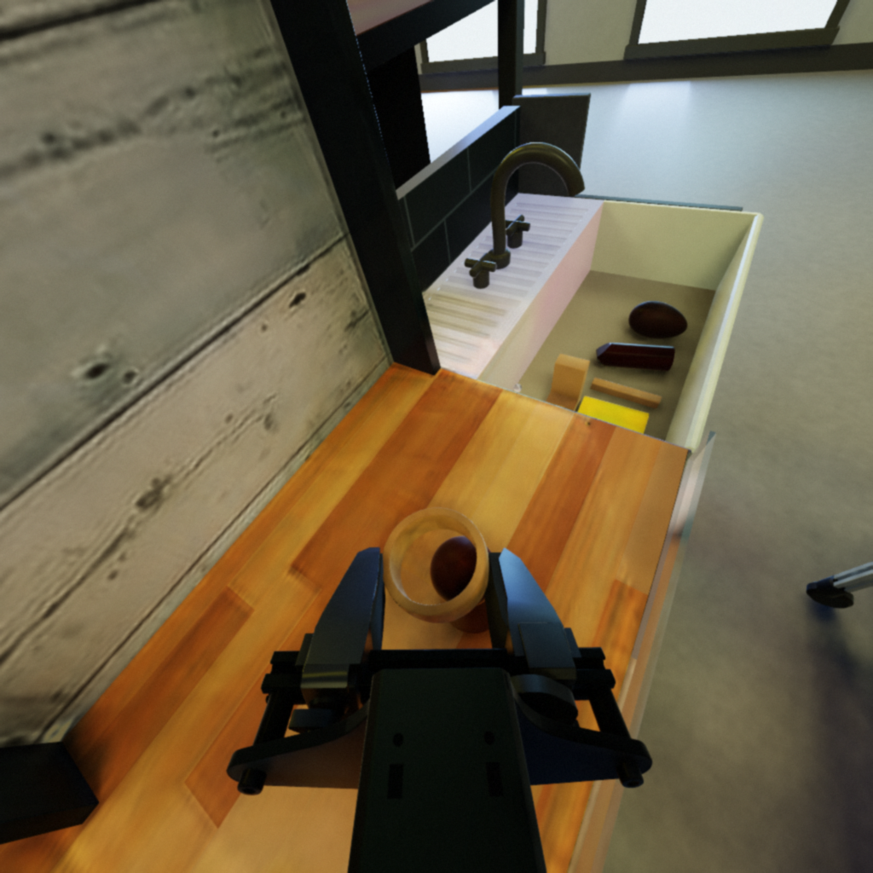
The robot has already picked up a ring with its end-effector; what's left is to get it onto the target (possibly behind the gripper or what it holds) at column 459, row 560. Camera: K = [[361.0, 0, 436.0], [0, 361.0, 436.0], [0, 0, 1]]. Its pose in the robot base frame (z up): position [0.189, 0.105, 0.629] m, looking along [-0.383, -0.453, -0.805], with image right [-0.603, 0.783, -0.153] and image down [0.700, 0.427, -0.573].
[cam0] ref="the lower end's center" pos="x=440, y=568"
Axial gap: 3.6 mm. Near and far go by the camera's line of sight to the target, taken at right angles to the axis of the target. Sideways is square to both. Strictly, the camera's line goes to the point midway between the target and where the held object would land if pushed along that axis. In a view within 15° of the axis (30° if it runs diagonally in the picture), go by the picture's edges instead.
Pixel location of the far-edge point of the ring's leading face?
x=422, y=526
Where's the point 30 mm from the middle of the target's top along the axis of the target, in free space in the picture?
x=451, y=535
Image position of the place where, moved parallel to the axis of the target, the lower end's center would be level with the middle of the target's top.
x=441, y=570
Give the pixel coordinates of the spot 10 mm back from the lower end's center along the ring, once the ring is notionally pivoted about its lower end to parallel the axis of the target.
x=436, y=561
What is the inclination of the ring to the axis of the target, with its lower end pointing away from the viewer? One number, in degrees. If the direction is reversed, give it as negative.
-1.8
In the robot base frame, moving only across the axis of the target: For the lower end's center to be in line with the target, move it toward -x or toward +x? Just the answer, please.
-x
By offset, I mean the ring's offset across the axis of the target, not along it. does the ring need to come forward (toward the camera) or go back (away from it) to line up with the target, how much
back, 0.8 mm
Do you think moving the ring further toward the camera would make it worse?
Yes
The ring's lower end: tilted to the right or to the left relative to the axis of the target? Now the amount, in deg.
2.3° right
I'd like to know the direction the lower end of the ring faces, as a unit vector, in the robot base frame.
[-0.02, 0.05, -1.00]
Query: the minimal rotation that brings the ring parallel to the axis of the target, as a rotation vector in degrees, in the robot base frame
[-3, -1, 0]
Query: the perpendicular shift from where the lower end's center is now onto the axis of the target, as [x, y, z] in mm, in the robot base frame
[-8.1, 3.8, 0.0]
